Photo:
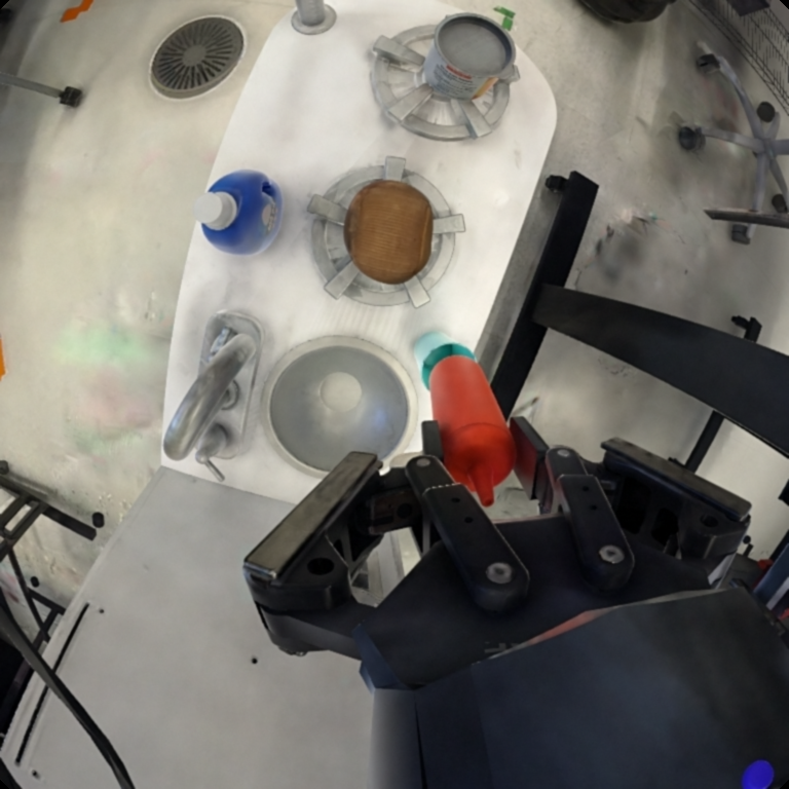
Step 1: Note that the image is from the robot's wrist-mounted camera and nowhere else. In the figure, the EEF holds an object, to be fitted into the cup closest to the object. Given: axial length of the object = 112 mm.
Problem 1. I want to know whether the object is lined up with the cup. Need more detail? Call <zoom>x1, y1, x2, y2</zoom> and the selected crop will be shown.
<zoom>350, 290, 640, 580</zoom>
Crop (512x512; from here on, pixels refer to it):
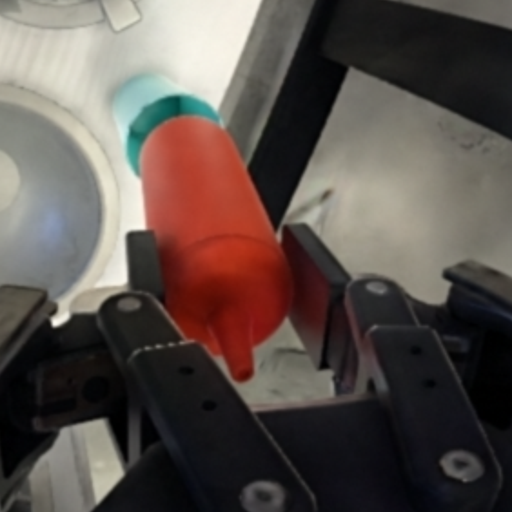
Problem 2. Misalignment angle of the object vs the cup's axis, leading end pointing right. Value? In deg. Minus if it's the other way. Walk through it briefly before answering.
Leading end at (187, 159)
50 mm back along its center line: (206, 229)
If it were straight, that would be at (232, 219)
The difference has a component of 24.6 px left
At about 3.33 px/mm, that's 24.6 / 3.33 = 7.4 mm
Its tail end leans asin(7.4 / 50) = 9° that way, so its leading end points right
So: 9
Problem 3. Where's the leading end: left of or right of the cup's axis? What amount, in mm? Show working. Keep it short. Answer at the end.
Leading end at (187, 159), cup at (175, 143)
Gap along the axis ≈ 75.3 mm
Pushed straight in, it lands at (144, 104)
Its miss has a component of 32.7 px left
Scale that way ≈ 2.11 px/mm
Offset = 32.7 / 2.11 = 15.5 mm
So: Left, 15.5 mm
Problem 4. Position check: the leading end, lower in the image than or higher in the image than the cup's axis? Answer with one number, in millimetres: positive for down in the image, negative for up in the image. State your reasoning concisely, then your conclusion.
Leading end at (187, 159), cup at (175, 143)
Gap along the axis ≈ 75.3 mm
Pushed straight in, it lands at (144, 104)
Its miss has a component of 39.7 px up in the image
Scale that way ≈ 2.07 px/mm
Offset = 39.7 / 2.07 = 19.2 mm
So: -19.2
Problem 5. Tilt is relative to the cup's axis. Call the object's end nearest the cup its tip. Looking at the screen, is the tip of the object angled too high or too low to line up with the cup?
Too high
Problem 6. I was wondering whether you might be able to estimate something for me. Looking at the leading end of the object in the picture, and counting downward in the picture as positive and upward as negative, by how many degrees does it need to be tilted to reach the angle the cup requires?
+4°
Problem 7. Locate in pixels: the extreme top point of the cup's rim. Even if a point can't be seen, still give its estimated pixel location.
(178, 94)
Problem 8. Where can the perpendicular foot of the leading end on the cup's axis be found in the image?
(225, 207)
